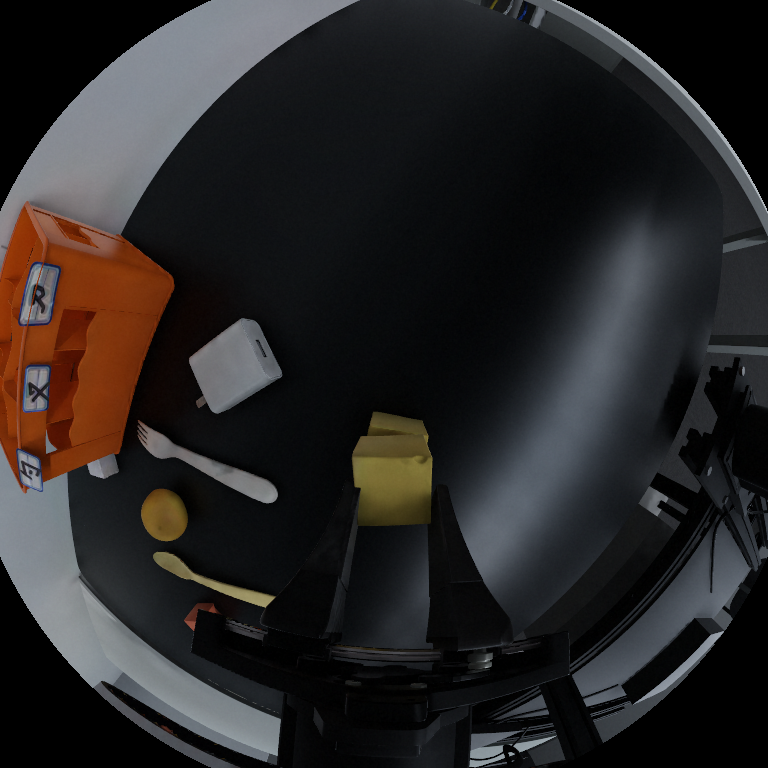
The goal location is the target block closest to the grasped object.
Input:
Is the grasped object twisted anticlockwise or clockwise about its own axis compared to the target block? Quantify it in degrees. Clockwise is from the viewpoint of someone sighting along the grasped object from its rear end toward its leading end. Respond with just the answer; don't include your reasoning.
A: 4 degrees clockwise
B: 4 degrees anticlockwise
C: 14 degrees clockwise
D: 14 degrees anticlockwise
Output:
D
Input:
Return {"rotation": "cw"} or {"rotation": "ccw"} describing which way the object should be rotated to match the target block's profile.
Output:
{"rotation": "cw"}
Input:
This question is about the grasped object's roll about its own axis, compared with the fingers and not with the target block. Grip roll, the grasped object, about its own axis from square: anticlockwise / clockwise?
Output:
Anticlockwise
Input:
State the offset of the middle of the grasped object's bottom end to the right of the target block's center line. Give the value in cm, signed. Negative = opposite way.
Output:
+0.01
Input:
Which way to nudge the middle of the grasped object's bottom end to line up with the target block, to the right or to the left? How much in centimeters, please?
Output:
0.01 cm left
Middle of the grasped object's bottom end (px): (393, 465)
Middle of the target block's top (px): (393, 459)
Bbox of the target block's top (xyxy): [358, 425, 429, 490]
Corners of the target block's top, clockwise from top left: (369, 425), (429, 436), (416, 490), (358, 480)
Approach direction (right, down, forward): [0.04, -0.11, 0.99]
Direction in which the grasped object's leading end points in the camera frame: [0.04, -0.10, 0.99]
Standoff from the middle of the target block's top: 0.81 cm
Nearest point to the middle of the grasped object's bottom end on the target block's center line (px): (393, 464)
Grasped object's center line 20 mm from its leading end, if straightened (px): (393, 480)
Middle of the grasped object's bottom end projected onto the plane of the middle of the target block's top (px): (393, 459)
